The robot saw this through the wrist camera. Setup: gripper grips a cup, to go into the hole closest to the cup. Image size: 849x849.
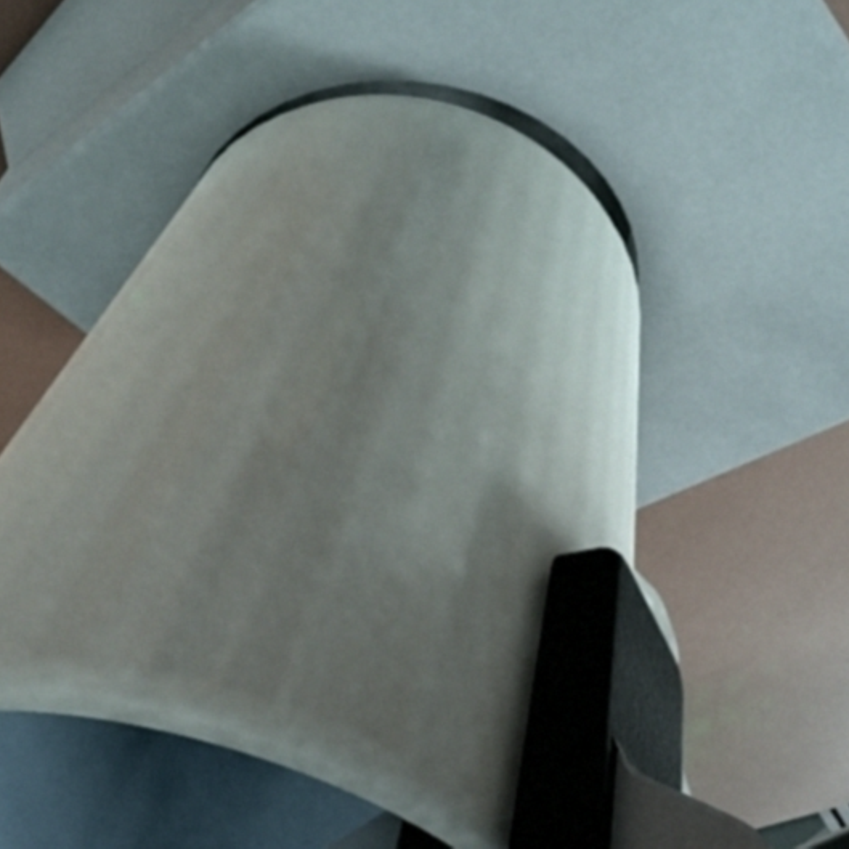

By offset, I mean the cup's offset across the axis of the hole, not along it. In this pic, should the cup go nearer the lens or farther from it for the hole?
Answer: Farther
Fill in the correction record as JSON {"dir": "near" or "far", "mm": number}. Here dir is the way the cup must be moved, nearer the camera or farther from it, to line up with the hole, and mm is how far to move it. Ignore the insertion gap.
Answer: {"dir": "far", "mm": 1.0}
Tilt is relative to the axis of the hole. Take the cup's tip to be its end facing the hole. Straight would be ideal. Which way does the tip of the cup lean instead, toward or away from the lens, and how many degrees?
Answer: Away from the lens, 2°
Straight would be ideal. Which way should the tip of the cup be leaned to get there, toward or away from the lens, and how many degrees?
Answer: Toward the lens, 2°
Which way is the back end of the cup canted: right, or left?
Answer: It's canted left.
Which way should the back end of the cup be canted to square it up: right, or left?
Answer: It should be canted right.
